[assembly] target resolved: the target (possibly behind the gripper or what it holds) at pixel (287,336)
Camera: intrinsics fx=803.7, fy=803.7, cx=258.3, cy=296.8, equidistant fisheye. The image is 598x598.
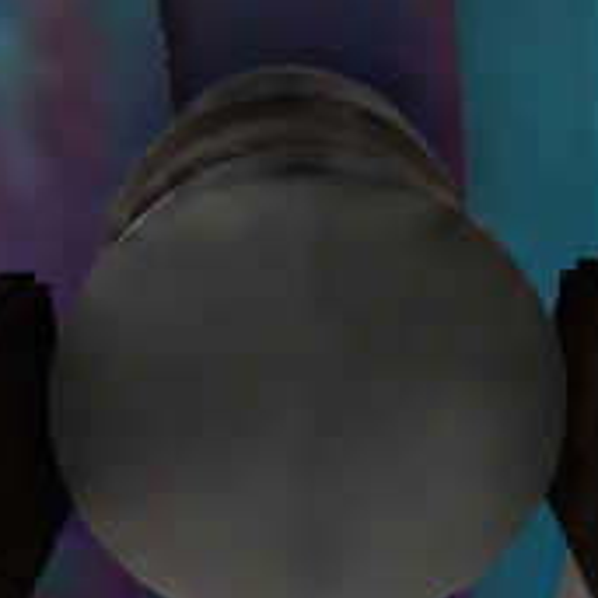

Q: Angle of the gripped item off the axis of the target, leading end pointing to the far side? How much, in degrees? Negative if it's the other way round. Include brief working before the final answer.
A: If it were straight, the gripped item would be seen about 28° from end-on
It's seen about 24° from end-on
Its back end leans 28 - 24 = 4° to the near side, so its leading end points to the far side
=> 4
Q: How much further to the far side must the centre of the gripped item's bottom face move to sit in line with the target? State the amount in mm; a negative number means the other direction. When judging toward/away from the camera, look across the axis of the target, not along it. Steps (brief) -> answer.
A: Leading end at [307, 373], target at [287, 336]
Gap along the axis ≈ 4.9 mm
Pushed straight on, it lands at [306, 354]
Its miss has a component of 17.7 px to the far side
Scale that way ≈ 7.89 px/mm
Offset = 17.7 / 7.89 = 2.2 mm
=> -2.2
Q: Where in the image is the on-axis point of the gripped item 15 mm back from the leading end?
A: [307, 439]
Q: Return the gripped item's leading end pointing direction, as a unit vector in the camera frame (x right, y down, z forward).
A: [0.05, -0.31, 0.95]
